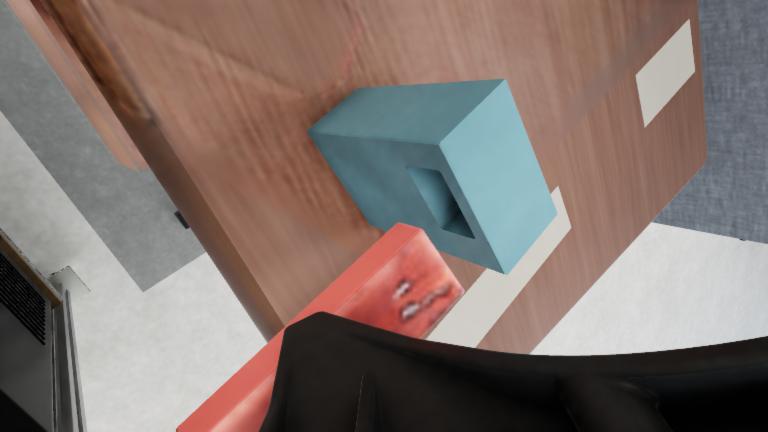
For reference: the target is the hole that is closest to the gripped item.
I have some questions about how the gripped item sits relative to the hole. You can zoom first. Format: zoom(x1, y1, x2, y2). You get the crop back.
zoom(320, 110, 610, 400)
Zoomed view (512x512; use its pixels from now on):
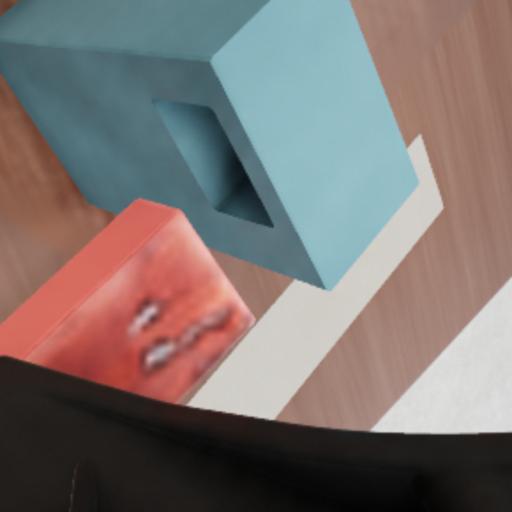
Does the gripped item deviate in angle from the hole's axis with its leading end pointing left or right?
right
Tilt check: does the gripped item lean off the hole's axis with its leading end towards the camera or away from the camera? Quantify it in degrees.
towards, 3°
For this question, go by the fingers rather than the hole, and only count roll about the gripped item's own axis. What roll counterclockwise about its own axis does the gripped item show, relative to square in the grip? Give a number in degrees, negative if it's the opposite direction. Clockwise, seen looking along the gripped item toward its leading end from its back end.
+11
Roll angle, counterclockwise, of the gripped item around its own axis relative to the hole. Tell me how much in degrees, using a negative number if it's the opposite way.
+8
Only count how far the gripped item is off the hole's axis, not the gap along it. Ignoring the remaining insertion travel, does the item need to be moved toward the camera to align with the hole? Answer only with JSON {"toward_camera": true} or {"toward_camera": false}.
{"toward_camera": true}
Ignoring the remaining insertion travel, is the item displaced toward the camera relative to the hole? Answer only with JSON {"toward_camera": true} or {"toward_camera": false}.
{"toward_camera": false}
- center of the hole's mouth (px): (213, 163)
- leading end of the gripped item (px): (199, 257)
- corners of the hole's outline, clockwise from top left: (148, 97), (211, 107), (276, 229), (213, 210)
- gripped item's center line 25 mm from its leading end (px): (99, 355)
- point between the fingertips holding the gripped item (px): (18, 419)
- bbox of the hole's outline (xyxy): [148, 97, 276, 229]
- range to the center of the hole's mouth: 15.0 cm
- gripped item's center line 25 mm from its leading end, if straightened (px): (105, 359)
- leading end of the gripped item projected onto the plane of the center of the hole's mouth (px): (244, 207)
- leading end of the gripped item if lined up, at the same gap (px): (165, 213)
